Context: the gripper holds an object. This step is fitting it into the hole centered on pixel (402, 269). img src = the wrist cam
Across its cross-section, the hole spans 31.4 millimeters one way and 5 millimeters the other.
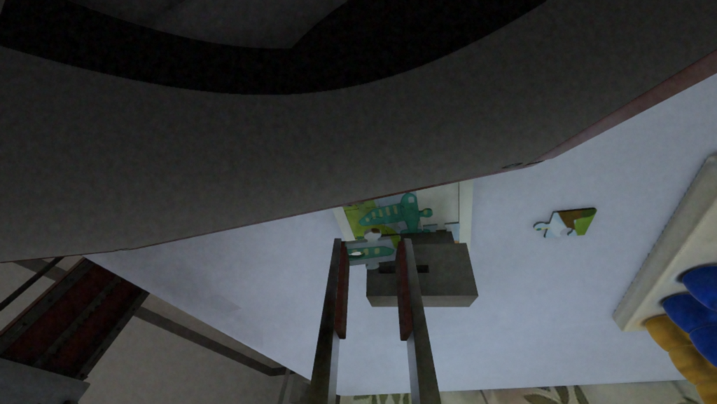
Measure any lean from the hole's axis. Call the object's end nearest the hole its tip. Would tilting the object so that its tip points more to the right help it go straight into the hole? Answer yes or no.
yes
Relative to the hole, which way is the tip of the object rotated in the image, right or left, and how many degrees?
Left, 7 degrees
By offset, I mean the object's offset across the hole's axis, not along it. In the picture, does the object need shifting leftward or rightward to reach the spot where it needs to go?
It needs shifting rightward.
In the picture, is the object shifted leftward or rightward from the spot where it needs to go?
It's shifted leftward.
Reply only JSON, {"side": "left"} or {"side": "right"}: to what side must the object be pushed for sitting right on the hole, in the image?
{"side": "right"}
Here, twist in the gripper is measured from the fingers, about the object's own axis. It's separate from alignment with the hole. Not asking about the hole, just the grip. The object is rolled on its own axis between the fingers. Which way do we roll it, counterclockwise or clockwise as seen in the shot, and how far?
Clockwise, 8°
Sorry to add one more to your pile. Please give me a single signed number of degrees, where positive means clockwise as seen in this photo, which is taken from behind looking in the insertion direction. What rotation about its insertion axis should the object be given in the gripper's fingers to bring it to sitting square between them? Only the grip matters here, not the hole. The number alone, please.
8
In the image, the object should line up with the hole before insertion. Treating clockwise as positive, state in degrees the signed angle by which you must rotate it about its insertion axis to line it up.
+9°
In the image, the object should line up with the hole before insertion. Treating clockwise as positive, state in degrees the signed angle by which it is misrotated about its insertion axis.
-9°
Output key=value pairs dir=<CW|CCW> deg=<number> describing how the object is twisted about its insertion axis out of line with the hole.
dir=CCW deg=9
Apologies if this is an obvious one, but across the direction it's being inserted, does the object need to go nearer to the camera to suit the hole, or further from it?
nearer
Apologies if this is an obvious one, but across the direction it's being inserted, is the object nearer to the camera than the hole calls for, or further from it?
further
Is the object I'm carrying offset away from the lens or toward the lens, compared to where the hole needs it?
It's offset away from the lens.
